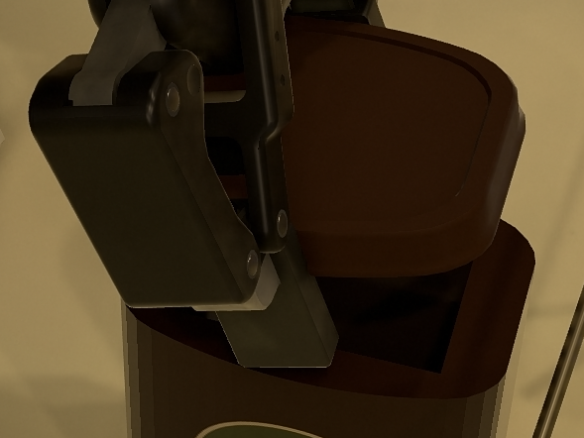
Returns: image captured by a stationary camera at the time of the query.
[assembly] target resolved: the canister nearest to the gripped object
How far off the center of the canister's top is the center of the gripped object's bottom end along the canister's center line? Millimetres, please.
32.9 mm
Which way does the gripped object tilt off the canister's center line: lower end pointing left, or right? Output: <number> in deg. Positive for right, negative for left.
7
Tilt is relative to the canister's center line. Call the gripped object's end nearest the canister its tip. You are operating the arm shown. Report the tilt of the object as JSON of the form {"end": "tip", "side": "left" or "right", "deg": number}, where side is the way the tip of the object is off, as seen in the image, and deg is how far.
{"end": "tip", "side": "right", "deg": 7}
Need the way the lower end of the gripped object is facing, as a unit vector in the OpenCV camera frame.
[0.07, 0.70, 0.71]
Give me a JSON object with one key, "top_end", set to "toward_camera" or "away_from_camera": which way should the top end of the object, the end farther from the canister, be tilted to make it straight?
{"top_end": "toward_camera"}
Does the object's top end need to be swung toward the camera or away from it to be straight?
The top end needs to be swung toward the camera.
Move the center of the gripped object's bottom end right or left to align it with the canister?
Right
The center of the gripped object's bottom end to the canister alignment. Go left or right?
Right
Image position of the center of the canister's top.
(329, 272)
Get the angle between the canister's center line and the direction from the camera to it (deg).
38
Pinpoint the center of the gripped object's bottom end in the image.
(297, 158)
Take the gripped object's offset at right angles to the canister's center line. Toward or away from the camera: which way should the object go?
Toward the camera
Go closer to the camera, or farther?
Closer.
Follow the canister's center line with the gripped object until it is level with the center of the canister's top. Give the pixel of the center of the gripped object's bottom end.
(293, 248)
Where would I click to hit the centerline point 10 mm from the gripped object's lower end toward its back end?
(293, 125)
